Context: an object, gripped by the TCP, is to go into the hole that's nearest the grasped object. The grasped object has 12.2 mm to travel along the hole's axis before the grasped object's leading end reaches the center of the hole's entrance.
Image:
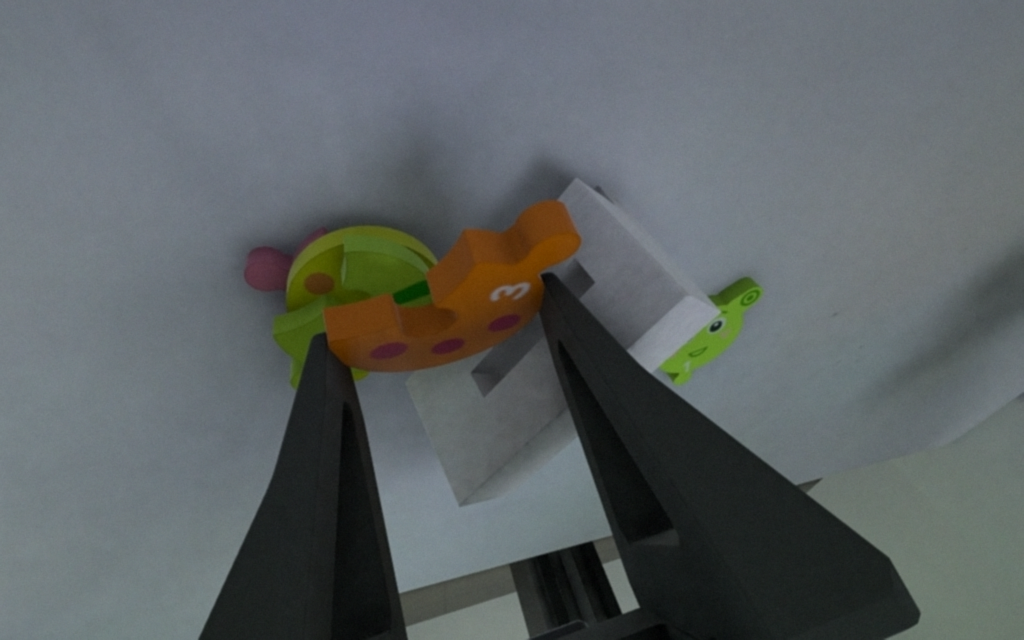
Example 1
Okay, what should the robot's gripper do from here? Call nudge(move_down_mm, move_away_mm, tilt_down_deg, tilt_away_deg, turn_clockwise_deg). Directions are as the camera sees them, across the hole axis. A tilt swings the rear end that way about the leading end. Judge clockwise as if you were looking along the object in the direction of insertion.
nudge(-0.4, -0.2, 3, 6, -14)
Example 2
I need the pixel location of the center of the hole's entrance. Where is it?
[527, 331]
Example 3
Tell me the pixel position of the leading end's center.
[499, 328]
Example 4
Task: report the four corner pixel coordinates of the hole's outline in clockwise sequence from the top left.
[575, 257], [595, 282], [483, 398], [470, 372]
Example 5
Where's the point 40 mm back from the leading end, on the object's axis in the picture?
[387, 296]
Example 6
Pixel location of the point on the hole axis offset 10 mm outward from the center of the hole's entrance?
[505, 327]
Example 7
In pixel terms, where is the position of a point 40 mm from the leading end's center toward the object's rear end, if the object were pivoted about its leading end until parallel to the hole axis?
[372, 304]
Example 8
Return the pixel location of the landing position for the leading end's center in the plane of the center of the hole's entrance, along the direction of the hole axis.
[526, 333]
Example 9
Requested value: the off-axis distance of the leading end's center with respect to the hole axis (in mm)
0.5 mm
